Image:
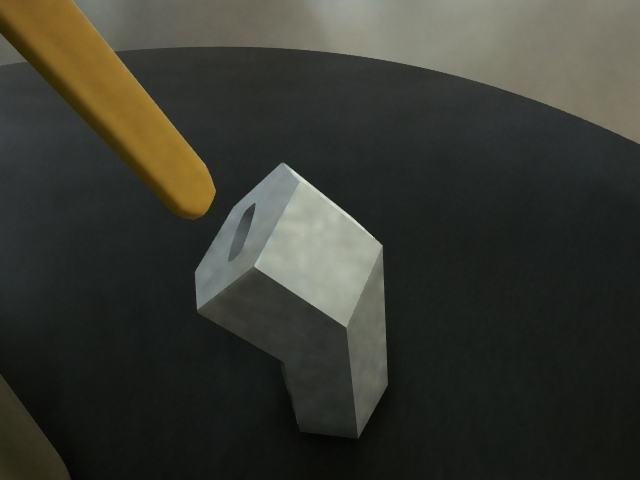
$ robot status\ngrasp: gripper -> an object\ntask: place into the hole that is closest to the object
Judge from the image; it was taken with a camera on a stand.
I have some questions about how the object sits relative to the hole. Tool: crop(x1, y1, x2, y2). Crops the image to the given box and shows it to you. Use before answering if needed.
crop(0, 0, 390, 390)
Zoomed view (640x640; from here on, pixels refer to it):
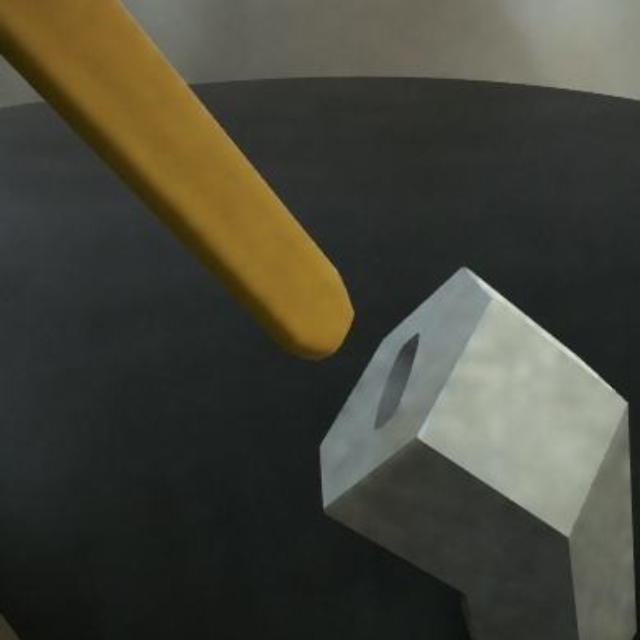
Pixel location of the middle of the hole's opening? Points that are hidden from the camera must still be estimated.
(397, 379)
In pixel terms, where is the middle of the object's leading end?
(335, 335)
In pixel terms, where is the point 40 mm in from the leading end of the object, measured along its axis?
(143, 125)
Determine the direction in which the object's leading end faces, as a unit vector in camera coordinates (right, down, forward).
[0.51, 0.66, 0.54]
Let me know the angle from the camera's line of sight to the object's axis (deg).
69°
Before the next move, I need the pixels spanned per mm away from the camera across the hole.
1.7
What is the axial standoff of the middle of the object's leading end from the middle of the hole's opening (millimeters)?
13 mm
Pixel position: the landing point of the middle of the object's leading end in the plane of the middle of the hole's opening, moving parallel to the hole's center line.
(398, 378)
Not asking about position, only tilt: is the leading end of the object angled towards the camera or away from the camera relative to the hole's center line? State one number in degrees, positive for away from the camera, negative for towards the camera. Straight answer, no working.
10
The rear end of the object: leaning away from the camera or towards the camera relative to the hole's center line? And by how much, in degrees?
towards, 10°
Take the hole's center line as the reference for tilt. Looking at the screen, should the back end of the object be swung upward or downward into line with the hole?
downward
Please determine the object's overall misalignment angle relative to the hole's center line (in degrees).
16°
